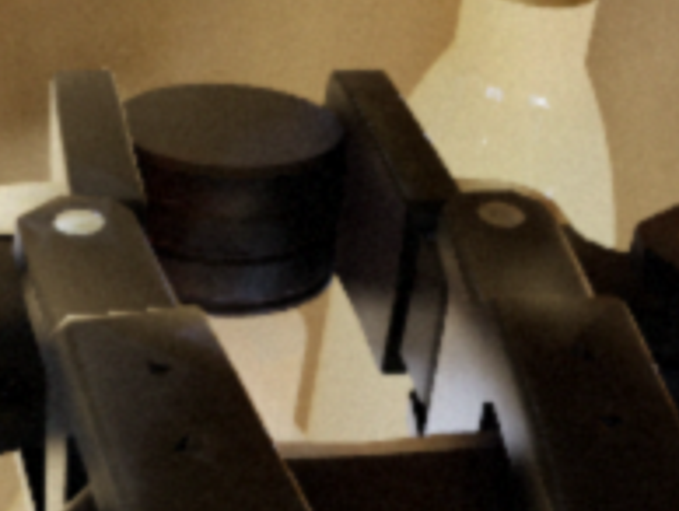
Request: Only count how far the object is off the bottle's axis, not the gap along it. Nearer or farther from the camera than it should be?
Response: farther
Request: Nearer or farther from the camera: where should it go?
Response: nearer
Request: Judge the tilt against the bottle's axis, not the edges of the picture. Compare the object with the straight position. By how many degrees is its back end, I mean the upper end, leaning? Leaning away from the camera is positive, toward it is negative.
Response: +10.2°
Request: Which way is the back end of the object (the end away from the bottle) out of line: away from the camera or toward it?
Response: Away from the camera
